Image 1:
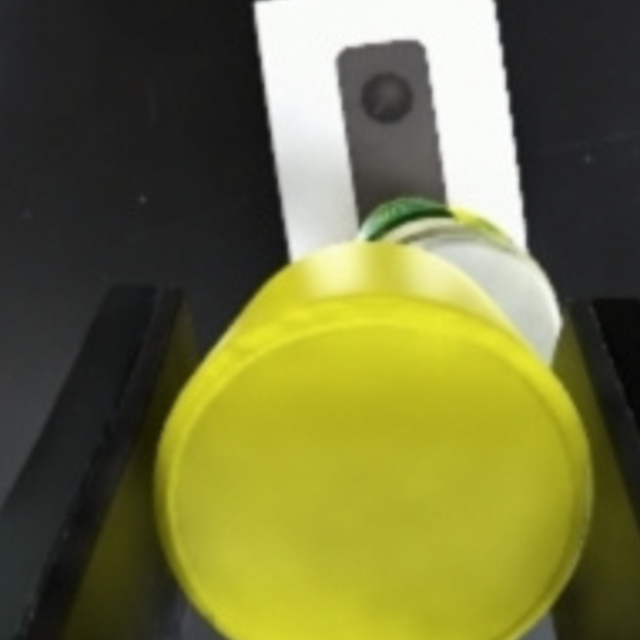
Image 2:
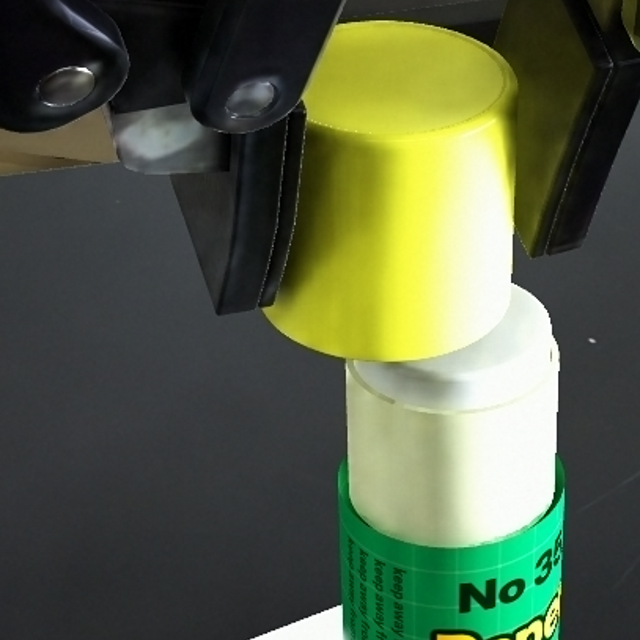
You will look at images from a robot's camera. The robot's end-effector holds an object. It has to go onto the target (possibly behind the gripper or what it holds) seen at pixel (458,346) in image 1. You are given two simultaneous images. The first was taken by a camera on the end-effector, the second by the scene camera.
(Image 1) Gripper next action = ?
Move the object 9.9 mm to the right and 2.4 mm toward the top of the picture. Then slide it straight on.
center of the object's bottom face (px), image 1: (371,387)
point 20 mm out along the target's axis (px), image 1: (484,398)
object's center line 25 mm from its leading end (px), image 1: (373,497)
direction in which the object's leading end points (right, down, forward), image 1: [-0.04, -0.26, 0.97]
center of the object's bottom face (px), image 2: (384,290)
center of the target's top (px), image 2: (452,320)
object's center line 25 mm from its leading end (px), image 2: (386,107)
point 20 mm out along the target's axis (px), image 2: (453,180)
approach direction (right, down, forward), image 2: [-0.03, 0.84, 0.54]
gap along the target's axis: 8.1 mm
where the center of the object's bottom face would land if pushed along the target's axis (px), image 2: (385,346)
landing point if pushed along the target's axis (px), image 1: (371,367)
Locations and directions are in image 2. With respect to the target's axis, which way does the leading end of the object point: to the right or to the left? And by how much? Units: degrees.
left, 1°
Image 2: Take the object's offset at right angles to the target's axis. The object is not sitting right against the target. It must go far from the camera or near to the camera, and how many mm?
Far from the camera, by 6.0 mm.
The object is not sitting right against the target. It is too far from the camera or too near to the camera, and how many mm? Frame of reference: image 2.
Too near to the camera, by 6.0 mm.
